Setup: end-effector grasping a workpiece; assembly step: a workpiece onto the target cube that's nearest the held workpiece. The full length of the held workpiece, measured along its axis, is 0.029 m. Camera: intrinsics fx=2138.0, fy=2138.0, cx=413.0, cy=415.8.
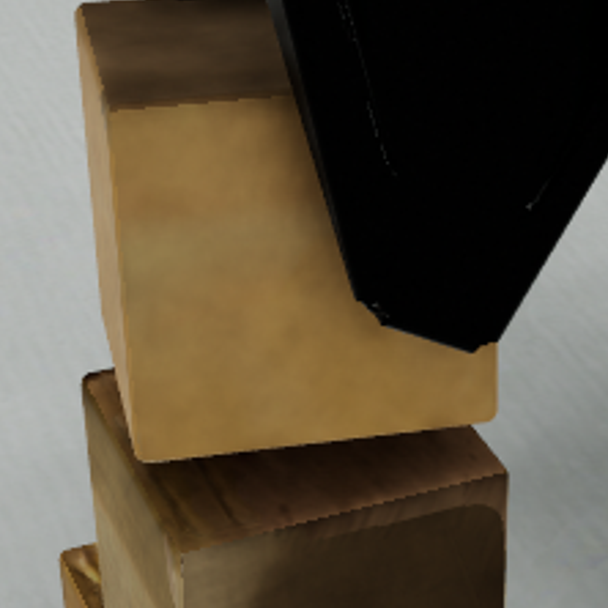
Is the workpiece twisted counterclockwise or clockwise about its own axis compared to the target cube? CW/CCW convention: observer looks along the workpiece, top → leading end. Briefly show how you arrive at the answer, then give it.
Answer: Across its leading end, its midline runs from [117, 389] to [457, 351]
Matched to the target cube, that would run from [123, 402] to [447, 339]
So it's rolled about 10° clockwise
Answer: clockwise
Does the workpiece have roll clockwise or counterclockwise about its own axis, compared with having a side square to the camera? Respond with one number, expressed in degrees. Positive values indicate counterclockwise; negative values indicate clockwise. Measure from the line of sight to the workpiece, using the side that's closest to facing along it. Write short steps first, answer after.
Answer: Across its leading end, its midline runs from [117, 389] to [457, 351]
Square to the camera, that would run from [116, 378] to [461, 362]
So it's rolled about 9° counterclockwise
Answer: 9
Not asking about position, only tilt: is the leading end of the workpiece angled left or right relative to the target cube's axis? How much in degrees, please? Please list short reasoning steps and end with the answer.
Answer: Leading end at [290, 370]
20 mm back along its center line: [279, 144]
If it were straight, that would be at [280, 156]
The difference has a component of 0.3 px left
At about 12.6 px/mm, that's 0.3 / 12.6 = 0.0 mm
Its top leans asin(0.0 / 20) = 0° that way
Answer: 0°
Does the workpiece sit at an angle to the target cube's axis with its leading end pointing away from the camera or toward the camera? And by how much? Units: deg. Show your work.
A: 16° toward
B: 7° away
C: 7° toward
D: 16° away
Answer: If it were straight, the workpiece would be seen about 58° from end-on
It's seen about 65° from end-on
Its top leans 65 - 58 = 7° away from the camera, so its leading end points toward the camera
Answer: C
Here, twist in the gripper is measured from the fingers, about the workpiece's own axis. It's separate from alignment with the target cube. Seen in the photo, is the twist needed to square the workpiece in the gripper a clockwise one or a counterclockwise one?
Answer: It's a counterclockwise twist.
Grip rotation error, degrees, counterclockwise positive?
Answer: -11°
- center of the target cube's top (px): [287, 417]
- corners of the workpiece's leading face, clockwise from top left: [101, 320], [419, 286], [500, 425], [136, 469]
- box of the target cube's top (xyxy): [74, 302, 515, 553]
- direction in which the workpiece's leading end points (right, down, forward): [0.02, 0.89, 0.45]
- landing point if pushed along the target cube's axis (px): [292, 416]
